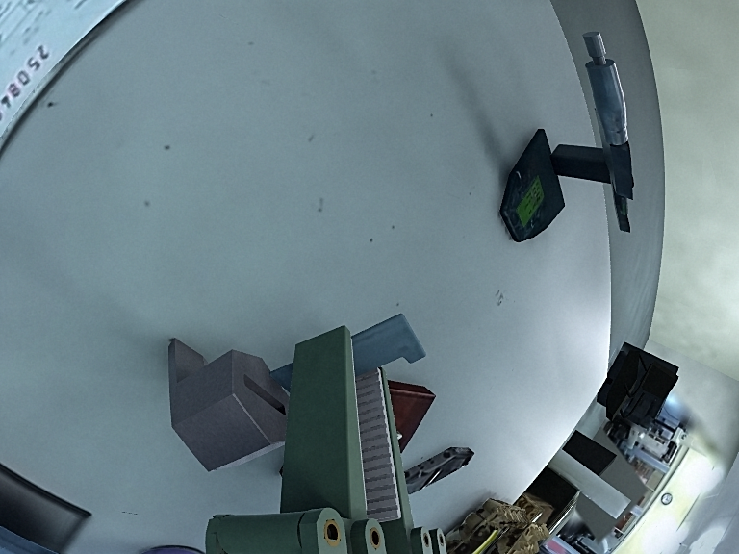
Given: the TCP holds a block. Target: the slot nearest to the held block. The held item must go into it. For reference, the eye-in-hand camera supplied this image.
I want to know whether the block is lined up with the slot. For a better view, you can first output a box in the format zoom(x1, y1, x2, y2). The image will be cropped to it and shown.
zoom(200, 200, 450, 450)
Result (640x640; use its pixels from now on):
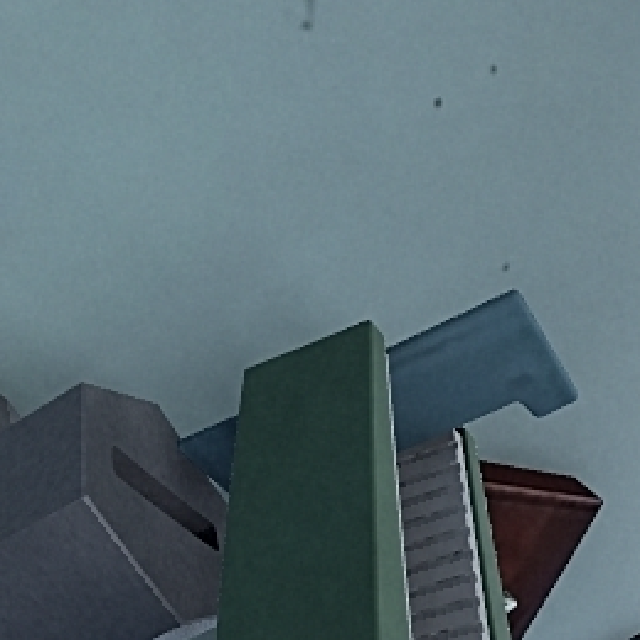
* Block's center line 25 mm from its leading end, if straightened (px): [328, 414]
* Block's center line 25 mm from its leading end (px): [332, 434]
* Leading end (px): [212, 478]
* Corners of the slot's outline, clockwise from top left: [111, 442], [215, 525], [220, 553], [112, 472]
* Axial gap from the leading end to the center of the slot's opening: 1 mm

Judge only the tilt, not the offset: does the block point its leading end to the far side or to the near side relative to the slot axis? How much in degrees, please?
7° to the far side

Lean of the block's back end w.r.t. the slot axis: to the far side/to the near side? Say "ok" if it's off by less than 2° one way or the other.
Near side

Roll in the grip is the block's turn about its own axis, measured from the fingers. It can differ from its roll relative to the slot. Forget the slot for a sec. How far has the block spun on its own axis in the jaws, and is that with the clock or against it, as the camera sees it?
4 degrees with the clock

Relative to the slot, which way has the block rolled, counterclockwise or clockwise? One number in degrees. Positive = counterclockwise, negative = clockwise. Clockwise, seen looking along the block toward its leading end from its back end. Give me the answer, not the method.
-2
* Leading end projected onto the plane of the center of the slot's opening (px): [207, 481]
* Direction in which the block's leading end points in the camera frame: [-0.90, 0.41, 0.14]

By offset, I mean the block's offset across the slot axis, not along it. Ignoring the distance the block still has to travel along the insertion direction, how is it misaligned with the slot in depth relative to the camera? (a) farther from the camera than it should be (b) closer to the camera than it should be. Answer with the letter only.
a
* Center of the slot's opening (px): [167, 501]
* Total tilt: 11°
